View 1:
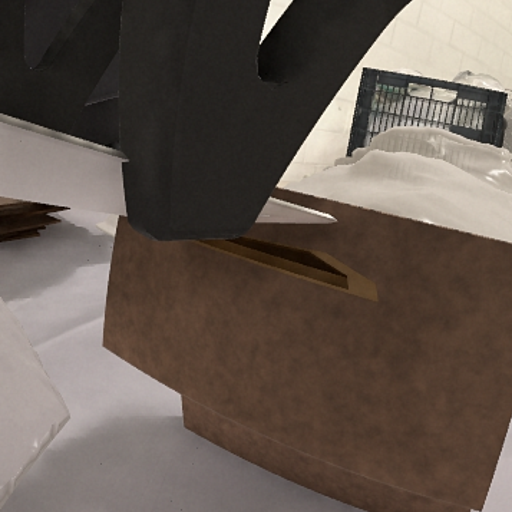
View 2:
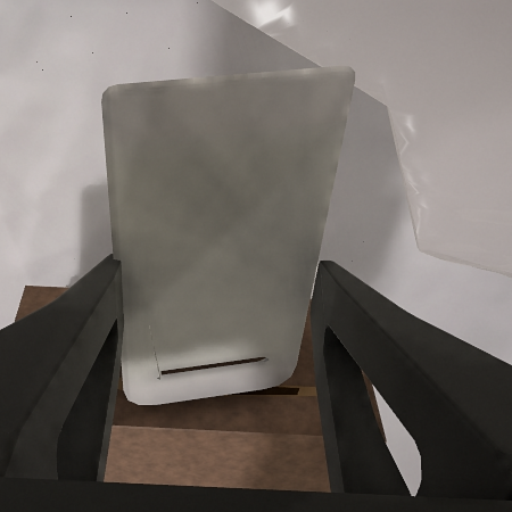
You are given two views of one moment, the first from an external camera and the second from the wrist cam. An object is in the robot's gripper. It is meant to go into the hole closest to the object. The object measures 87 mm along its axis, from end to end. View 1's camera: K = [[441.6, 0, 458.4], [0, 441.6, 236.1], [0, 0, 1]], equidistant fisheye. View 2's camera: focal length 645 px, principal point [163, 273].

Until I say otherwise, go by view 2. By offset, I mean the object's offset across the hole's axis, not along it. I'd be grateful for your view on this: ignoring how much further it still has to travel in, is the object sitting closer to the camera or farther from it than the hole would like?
closer
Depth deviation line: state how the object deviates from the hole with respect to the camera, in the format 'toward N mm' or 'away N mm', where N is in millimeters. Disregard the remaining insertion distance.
toward 4.9 mm
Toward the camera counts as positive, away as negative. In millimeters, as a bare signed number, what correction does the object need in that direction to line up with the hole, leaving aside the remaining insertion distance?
-4.9
